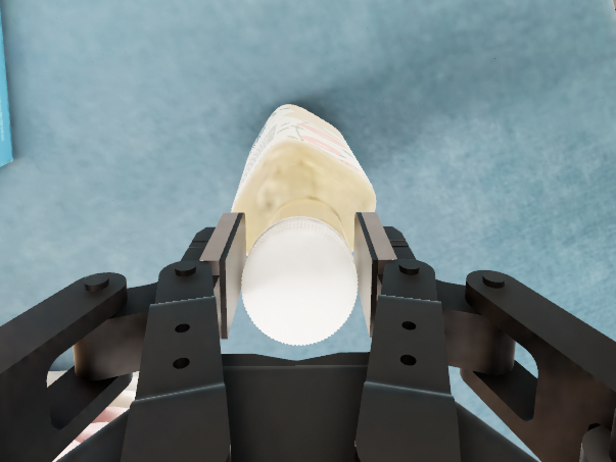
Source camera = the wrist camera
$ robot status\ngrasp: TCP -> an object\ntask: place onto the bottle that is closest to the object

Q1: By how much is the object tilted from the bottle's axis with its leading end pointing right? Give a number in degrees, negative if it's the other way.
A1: 1
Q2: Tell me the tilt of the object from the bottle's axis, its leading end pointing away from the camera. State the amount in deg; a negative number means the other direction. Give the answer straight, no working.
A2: 15
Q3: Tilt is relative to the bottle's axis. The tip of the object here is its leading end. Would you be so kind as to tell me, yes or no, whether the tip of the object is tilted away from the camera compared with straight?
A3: Yes
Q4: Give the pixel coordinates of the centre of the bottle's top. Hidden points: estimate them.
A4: (307, 258)
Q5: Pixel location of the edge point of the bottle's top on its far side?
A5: (311, 298)
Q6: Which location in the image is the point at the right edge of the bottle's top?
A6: (351, 254)
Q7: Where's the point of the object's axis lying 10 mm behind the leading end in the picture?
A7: (300, 278)
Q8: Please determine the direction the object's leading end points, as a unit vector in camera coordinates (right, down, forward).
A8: [-0.04, 0.09, 1.00]
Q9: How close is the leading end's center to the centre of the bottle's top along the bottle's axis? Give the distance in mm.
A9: 9.4 mm
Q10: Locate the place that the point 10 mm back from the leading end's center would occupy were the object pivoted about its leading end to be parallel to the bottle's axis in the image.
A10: (301, 286)
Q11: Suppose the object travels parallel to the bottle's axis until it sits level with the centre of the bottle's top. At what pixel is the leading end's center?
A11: (299, 258)
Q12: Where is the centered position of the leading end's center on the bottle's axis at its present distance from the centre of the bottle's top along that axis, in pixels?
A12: (308, 271)
